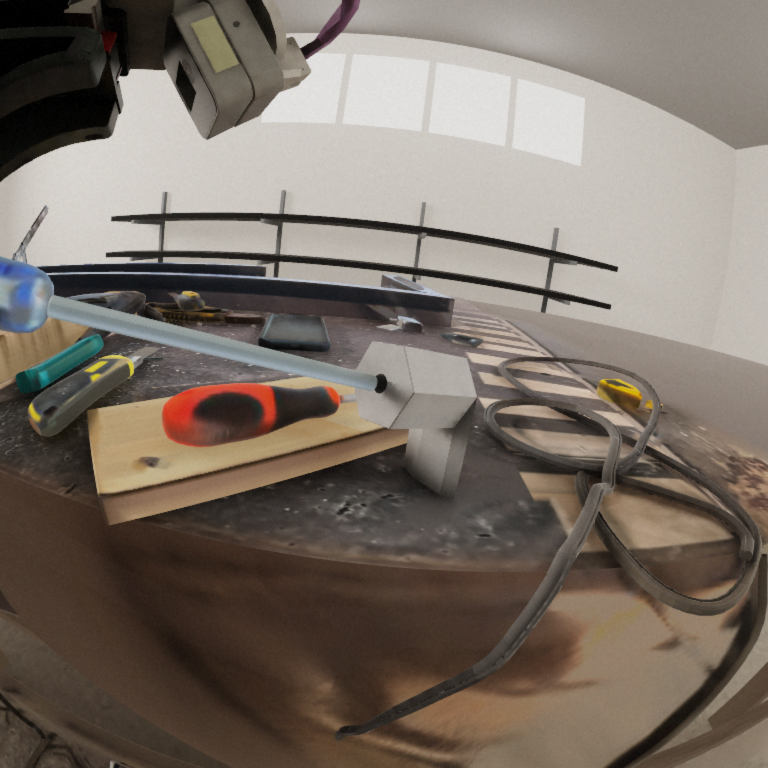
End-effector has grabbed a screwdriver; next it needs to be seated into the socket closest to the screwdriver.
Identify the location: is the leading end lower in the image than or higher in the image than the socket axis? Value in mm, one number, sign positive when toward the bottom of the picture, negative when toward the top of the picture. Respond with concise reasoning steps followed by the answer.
Leading end at (374, 383), socket at (380, 383)
Gap along the axis ≈ 3.4 mm
Pushed straight in, it lands at (380, 384)
Its miss has a component of 0.7 px toward the bottom of the picture
Scale that way ≈ 2.32 px/mm
Offset = 0.7 / 2.32 = 0.3 mm
Answer: 0.3

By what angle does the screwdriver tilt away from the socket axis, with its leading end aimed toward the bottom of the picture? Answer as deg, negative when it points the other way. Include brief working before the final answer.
Leading end at (374, 383)
50 mm back along its center line: (263, 356)
If it were straight, that would be at (268, 374)
The difference has a component of 17.9 px toward the top of the picture
At about 2.78 px/mm, that's 17.9 / 2.78 = 6.4 mm
Its back end leans asin(6.4 / 50) = 7° that way, so its leading end points toward the bottom of the picture
Answer: 7

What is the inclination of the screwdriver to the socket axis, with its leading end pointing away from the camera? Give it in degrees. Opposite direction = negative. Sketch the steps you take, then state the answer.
If it were straight, the screwdriver would be seen about 48° from end-on
It's seen about 58° from end-on
Its back end leans 58 - 48 = 10° further from the camera, so its leading end points nearer to the camera
Answer: -10
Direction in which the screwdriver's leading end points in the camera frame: [0.81, 0.20, 0.55]
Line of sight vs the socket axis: 48 deg
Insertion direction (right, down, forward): [0.73, 0.07, 0.68]
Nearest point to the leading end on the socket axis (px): (374, 383)
